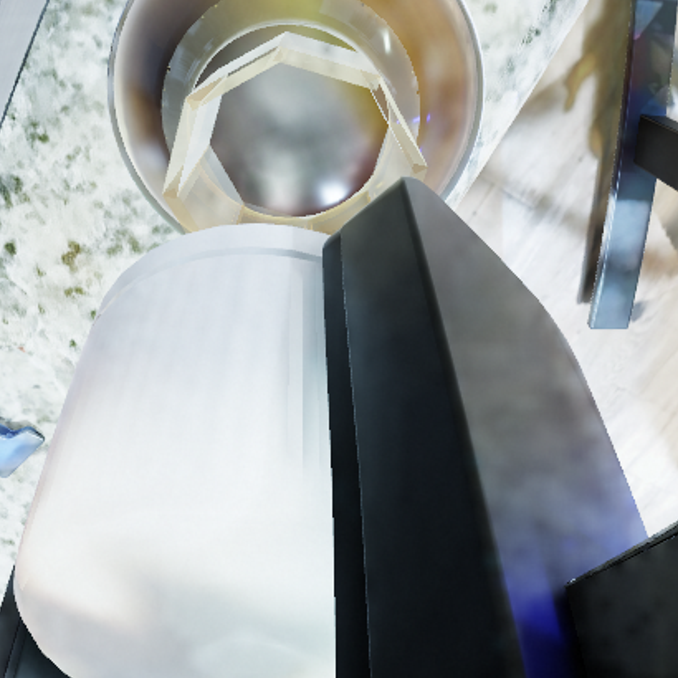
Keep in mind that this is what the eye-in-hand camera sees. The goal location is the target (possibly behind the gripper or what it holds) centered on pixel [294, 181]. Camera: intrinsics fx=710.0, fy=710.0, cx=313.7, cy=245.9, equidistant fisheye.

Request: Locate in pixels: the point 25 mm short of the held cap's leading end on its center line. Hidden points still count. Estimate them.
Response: [238, 658]

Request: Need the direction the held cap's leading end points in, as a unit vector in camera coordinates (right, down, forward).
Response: [0.02, -0.49, 0.87]

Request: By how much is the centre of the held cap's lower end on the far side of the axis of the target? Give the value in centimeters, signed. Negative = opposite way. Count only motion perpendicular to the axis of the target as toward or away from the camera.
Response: 1.37

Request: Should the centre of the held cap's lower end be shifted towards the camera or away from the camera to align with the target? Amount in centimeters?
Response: towards, 1.37 cm

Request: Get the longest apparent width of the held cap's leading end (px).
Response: 363 px

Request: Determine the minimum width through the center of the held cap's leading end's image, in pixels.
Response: 276 px

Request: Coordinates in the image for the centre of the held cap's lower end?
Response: [267, 385]

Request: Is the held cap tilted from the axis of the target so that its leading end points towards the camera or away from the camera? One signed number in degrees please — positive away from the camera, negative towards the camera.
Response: -9

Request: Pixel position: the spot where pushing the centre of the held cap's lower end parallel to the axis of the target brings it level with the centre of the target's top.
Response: [275, 312]
